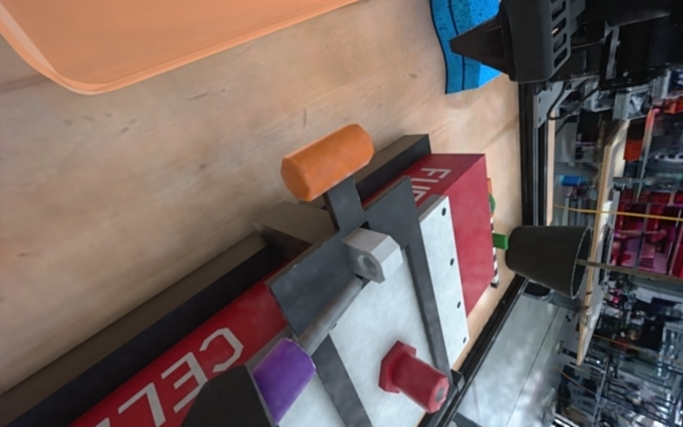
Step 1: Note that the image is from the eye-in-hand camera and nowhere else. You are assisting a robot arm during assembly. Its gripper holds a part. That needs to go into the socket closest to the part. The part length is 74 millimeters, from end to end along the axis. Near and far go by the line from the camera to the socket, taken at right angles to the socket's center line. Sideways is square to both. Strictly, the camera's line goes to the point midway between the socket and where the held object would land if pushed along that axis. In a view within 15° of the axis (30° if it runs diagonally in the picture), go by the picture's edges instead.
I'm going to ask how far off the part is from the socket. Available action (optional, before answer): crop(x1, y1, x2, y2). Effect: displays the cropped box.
crop(290, 220, 430, 360)
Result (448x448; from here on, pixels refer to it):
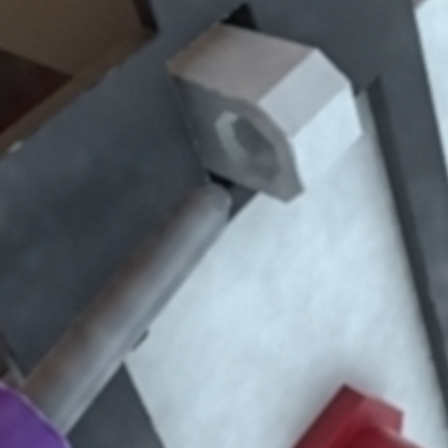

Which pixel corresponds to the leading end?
[221, 192]

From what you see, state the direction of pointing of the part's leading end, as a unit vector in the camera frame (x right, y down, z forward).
[0.58, -0.51, 0.64]

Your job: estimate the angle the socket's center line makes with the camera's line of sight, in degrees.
62

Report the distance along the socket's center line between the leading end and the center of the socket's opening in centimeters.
0.71 cm

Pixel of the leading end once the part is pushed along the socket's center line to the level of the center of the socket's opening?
[259, 155]

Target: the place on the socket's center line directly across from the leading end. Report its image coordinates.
[209, 182]

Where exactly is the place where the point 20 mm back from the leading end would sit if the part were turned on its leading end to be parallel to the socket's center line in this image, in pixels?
[98, 308]

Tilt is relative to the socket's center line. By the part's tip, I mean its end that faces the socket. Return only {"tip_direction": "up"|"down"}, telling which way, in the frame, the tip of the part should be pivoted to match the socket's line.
{"tip_direction": "down"}

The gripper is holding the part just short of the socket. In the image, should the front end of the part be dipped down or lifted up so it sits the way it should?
down

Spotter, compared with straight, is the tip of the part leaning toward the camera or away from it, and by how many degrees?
Away from the camera, 8°

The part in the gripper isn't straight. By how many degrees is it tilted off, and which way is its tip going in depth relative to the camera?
8°, tip away from the camera

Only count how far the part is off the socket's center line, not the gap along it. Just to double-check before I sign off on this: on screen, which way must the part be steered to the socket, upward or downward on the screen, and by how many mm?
Upward, 1.7 mm

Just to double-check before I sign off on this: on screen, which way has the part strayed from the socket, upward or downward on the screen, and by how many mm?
Downward, 1.7 mm
